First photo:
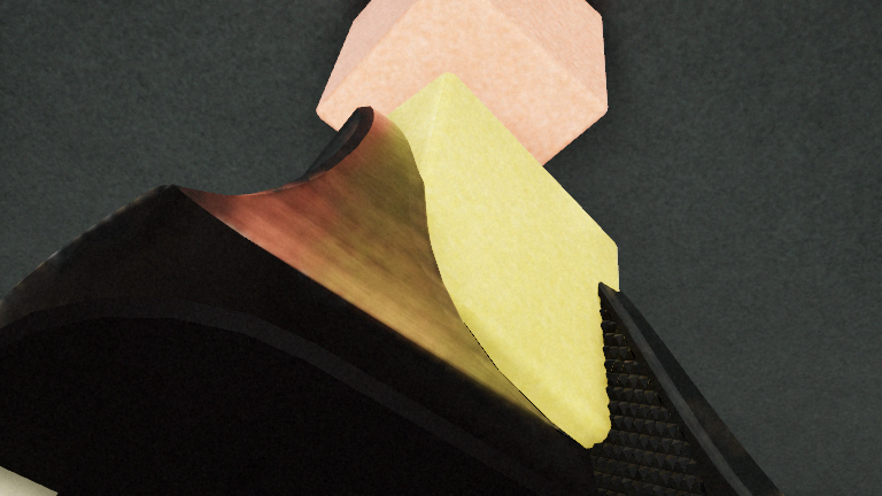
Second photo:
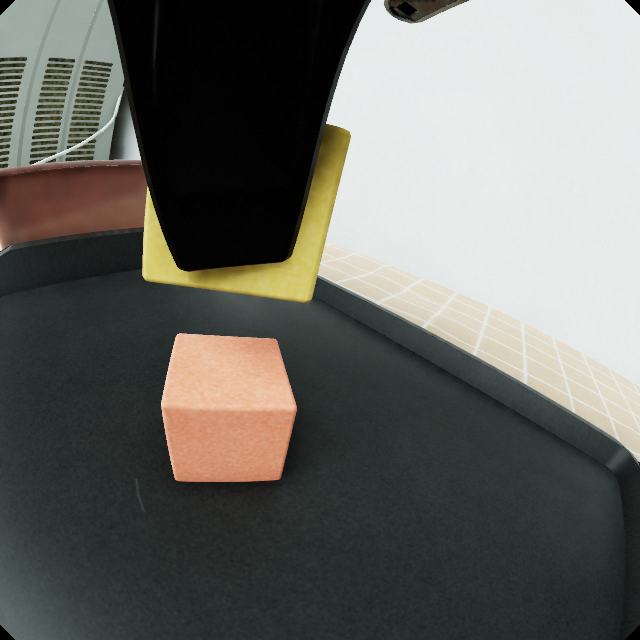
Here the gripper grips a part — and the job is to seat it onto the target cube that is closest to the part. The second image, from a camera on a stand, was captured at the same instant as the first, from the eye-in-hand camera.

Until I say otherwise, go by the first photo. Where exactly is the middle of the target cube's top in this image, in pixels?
(457,114)

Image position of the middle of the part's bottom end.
(441,223)

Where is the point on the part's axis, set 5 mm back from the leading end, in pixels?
(436,246)

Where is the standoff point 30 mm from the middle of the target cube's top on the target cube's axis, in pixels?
(435,227)

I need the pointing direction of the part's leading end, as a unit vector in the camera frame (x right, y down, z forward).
[0.12, -0.64, 0.76]

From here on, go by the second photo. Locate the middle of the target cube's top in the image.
(228,365)

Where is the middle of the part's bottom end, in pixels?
(233,267)

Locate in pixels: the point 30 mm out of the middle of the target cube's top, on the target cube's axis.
(236,264)

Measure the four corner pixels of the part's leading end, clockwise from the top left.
(140,283), (184,242), (297,258), (311,306)

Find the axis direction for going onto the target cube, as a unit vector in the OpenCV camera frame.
[-0.21, 0.88, 0.43]

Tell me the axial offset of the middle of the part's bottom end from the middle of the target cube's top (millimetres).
29.1 mm

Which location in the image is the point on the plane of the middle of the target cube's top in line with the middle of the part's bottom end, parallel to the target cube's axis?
(225,364)

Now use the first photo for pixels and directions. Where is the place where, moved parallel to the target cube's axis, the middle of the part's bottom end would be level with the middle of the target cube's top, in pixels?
(461,113)

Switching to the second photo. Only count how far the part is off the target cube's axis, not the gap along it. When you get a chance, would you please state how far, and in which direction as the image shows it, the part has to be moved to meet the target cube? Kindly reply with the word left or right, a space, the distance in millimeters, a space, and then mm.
right 0.6 mm

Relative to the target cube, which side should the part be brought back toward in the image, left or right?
Right

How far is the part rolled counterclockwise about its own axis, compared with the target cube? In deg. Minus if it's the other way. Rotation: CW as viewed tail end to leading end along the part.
-7

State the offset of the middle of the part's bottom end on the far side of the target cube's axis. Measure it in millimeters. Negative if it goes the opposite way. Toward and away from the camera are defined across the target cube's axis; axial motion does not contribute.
0.3
